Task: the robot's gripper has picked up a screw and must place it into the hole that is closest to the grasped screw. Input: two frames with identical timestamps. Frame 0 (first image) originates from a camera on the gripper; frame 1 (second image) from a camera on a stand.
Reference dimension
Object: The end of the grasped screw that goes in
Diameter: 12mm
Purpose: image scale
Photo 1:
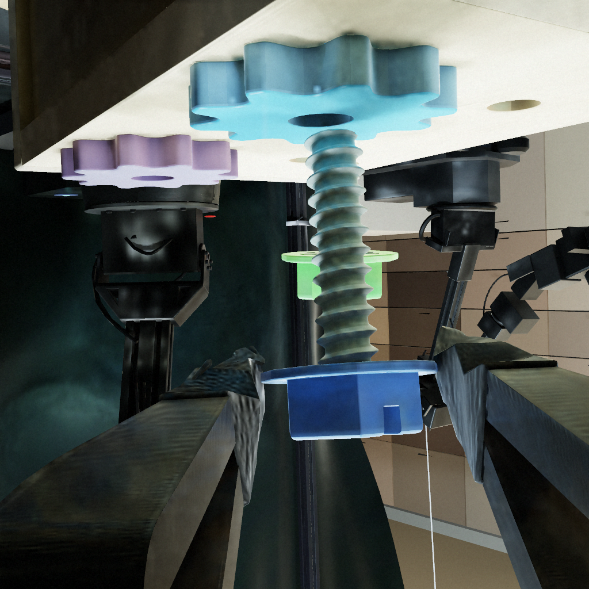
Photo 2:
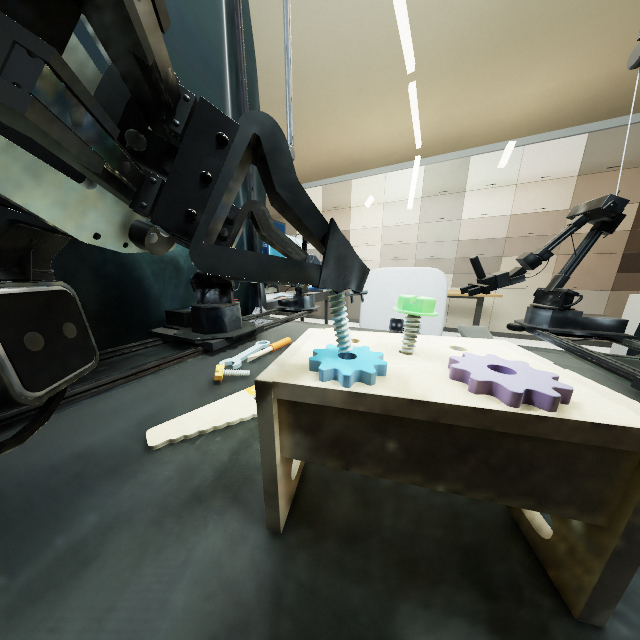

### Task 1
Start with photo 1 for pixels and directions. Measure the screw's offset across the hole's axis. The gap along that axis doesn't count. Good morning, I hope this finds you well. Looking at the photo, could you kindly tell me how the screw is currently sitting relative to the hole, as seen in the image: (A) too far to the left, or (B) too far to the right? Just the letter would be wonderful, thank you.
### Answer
B
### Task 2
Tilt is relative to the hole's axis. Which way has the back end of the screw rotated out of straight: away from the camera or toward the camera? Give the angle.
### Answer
Toward the camera, 11°
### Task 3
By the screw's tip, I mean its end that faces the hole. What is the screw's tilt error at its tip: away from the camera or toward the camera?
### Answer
The tip is off by 11° away from the camera.
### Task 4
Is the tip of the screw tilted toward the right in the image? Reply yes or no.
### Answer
no
